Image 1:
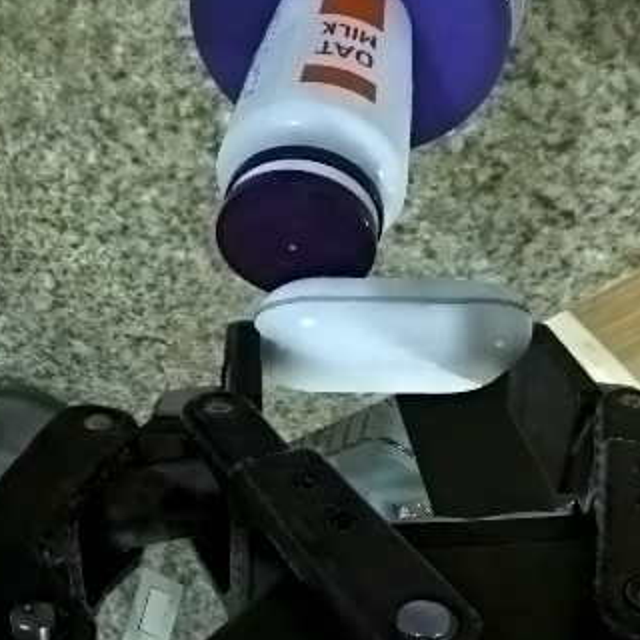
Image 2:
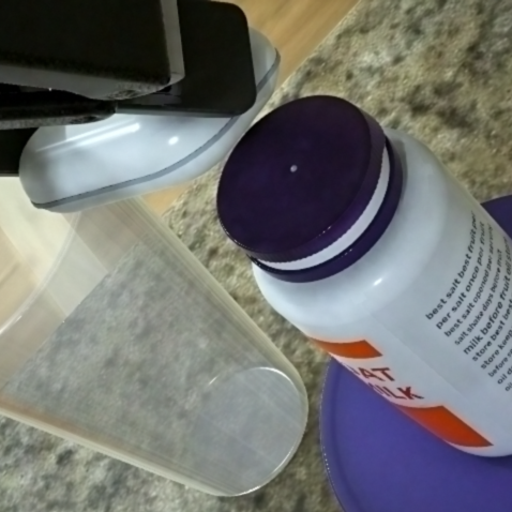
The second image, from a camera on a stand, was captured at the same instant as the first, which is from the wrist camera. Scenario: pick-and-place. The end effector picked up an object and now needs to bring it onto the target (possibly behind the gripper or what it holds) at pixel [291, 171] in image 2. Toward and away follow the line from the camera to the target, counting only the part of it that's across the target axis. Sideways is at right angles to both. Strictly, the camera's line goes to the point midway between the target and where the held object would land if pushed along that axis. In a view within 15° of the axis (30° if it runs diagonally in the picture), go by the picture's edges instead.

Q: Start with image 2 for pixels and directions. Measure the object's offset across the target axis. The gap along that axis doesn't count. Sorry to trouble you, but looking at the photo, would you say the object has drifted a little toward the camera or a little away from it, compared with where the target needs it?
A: away
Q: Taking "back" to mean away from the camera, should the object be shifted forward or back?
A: forward
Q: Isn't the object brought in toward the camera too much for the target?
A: No
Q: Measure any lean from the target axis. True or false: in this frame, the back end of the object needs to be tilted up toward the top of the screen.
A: False
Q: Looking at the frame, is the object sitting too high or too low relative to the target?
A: Too low
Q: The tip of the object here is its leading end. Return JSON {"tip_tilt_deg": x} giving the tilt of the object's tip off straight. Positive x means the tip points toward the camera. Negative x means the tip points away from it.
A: {"tip_tilt_deg": 22}
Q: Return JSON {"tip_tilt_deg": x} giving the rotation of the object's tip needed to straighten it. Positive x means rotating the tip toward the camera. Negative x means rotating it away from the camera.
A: {"tip_tilt_deg": -22}
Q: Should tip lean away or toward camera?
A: away
